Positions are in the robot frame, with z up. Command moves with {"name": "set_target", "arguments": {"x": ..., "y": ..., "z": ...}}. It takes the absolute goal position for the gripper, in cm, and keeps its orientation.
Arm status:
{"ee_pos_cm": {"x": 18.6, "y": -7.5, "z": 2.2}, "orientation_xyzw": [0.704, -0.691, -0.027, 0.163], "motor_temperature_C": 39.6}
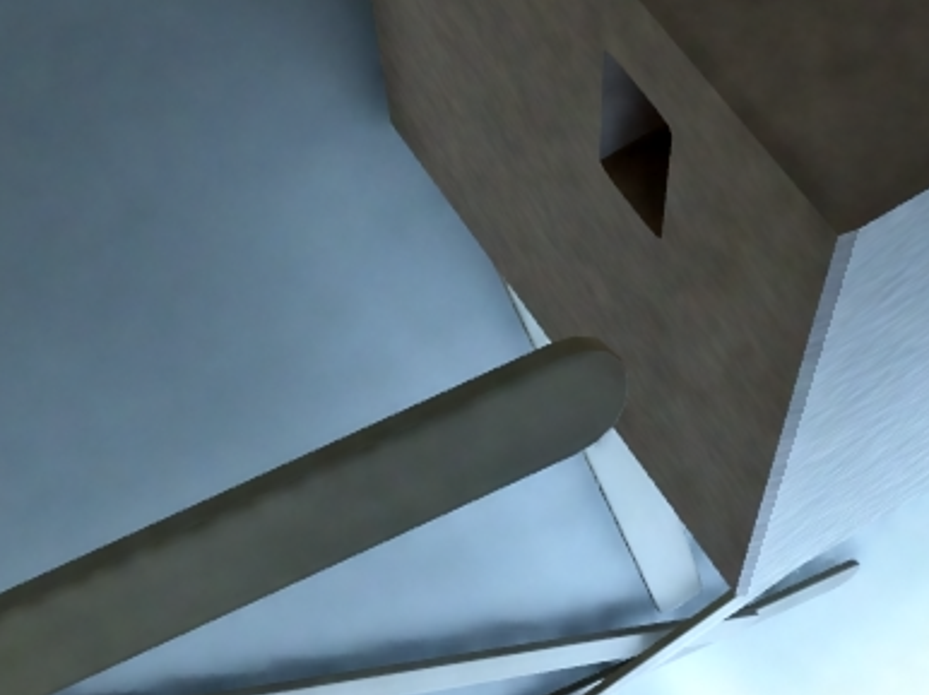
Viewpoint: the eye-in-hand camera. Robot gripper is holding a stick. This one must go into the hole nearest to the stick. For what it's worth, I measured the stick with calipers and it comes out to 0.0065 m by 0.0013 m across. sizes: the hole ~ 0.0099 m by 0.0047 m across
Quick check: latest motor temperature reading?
39.6 C
